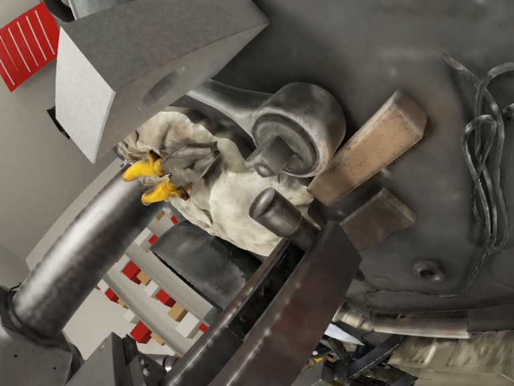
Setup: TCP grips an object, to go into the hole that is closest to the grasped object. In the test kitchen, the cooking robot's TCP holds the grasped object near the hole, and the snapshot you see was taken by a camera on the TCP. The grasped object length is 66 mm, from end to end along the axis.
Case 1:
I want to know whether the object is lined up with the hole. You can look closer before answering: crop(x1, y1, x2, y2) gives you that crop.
crop(130, 50, 440, 360)
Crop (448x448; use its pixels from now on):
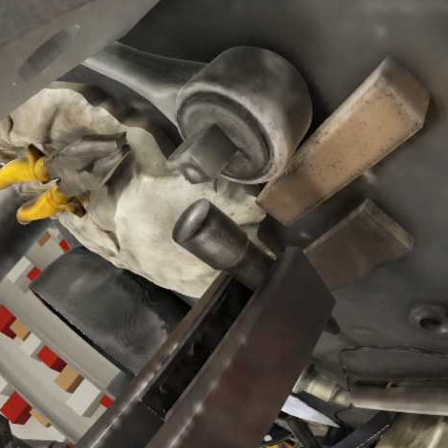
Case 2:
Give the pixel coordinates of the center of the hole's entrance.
(46, 55)
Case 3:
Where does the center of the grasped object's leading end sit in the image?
(189, 219)
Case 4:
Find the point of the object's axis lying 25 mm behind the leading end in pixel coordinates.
(257, 271)
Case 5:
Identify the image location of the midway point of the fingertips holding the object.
(285, 277)
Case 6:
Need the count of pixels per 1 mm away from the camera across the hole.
1.1
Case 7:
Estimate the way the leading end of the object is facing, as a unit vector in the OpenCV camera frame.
[-0.74, -0.57, -0.35]
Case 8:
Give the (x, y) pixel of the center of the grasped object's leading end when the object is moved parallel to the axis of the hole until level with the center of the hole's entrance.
(47, 59)
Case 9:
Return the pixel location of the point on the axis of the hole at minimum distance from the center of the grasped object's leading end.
(194, 222)
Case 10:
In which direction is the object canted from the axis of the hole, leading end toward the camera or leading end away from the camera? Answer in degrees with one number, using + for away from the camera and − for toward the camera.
-3
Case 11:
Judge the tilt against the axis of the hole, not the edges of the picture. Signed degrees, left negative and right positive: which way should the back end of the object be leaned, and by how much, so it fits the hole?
-10°
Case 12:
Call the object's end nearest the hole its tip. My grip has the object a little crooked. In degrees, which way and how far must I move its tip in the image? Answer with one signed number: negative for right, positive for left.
-10°
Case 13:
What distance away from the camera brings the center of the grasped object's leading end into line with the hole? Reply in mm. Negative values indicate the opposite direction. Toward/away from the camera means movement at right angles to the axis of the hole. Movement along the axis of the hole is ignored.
-4
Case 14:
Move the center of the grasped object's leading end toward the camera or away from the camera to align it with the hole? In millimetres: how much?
4 mm toward
